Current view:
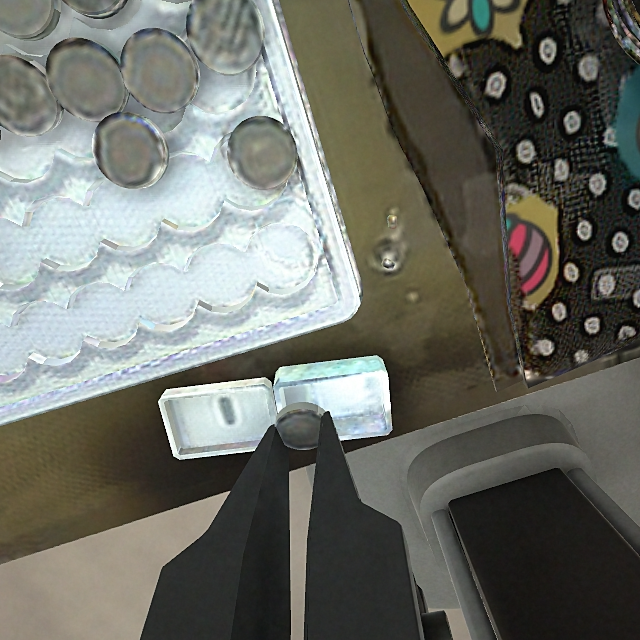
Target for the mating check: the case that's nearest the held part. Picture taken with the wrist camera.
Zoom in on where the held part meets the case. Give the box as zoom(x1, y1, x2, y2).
zoom(150, 190, 440, 480)
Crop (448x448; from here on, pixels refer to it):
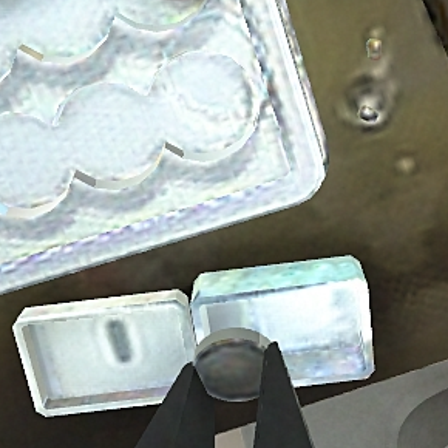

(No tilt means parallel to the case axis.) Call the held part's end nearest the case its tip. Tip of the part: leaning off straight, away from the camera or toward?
Toward

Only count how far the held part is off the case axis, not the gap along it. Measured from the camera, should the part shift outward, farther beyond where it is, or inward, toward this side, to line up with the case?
Outward

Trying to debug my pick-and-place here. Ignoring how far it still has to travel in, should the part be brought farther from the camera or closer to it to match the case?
Farther

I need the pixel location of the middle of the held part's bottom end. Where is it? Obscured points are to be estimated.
(236, 355)

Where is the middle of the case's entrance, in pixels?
(284, 339)

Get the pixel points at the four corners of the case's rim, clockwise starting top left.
(198, 304), (359, 285), (366, 371), (213, 389)

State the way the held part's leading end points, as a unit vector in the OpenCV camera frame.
[-0.01, -0.52, 0.85]

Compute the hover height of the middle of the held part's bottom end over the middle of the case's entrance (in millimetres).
13.1

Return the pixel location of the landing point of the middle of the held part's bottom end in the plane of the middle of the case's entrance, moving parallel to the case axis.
(237, 308)

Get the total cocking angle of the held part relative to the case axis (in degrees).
11.5
